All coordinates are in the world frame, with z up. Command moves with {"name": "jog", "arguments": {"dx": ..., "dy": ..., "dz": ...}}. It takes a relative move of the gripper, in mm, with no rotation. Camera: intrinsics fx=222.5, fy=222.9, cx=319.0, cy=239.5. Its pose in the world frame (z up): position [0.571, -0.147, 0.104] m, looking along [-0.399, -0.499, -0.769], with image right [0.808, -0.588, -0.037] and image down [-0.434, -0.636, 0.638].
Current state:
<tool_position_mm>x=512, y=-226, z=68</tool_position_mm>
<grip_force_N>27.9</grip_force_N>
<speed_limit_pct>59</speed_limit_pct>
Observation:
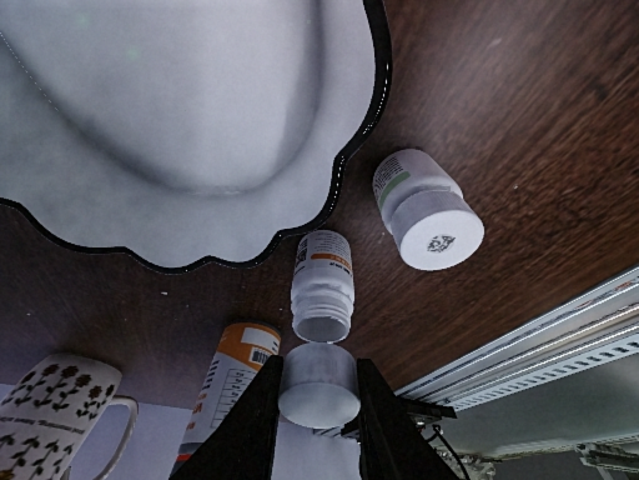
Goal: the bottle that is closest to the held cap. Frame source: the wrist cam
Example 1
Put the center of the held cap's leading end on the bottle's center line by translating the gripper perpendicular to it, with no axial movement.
{"name": "jog", "arguments": {"dx": 2, "dy": 2, "dz": 0}}

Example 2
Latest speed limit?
59%

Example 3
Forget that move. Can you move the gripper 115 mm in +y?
{"name": "jog", "arguments": {"dx": 0, "dy": 115, "dz": 0}}
